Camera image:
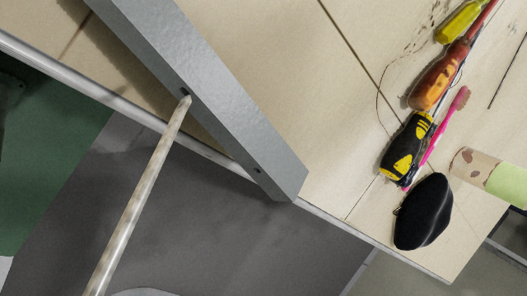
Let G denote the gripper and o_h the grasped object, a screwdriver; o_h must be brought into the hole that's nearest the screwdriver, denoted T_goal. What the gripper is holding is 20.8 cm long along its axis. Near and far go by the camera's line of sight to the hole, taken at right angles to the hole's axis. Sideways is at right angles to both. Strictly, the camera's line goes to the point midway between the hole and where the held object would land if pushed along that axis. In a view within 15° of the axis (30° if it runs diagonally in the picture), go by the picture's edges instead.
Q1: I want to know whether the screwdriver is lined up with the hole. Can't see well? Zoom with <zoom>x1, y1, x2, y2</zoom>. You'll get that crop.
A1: <zoom>120, 50, 220, 150</zoom>
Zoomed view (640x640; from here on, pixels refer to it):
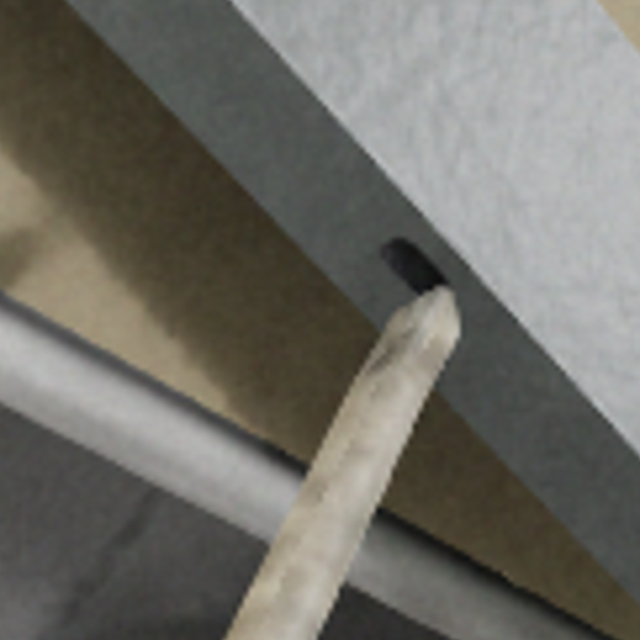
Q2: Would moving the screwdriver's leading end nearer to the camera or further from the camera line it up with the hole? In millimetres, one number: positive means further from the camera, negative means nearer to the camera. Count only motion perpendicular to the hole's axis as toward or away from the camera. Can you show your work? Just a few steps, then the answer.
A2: Leading end at x=444, y=290, hole at x=414, y=268
Gap along the axis ≈ 4.6 mm
Pushed straight in, it lands at x=474, y=255
Its miss has a component of 49.4 px nearer to the camera
Scale that way ≈ 5.66 px/mm
Offset = 49.4 / 5.66 = 8.7 mm
So: 8.7
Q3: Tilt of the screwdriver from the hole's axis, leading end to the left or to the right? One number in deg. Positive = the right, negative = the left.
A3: -9
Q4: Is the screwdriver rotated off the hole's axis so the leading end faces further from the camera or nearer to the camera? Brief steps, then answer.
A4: If it were straight, the screwdriver would be seen about 61° from end-on
It's seen about 40° from end-on
Its tail end leans 61 - 40 = 21° nearer to the camera, so its leading end points further from the camera
So: further
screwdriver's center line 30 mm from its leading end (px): x=332, y=522
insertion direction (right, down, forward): [0.45, -0.75, 0.49]
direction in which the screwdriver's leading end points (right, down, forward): [0.11, -0.70, 0.71]
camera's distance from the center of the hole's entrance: 19.0 cm
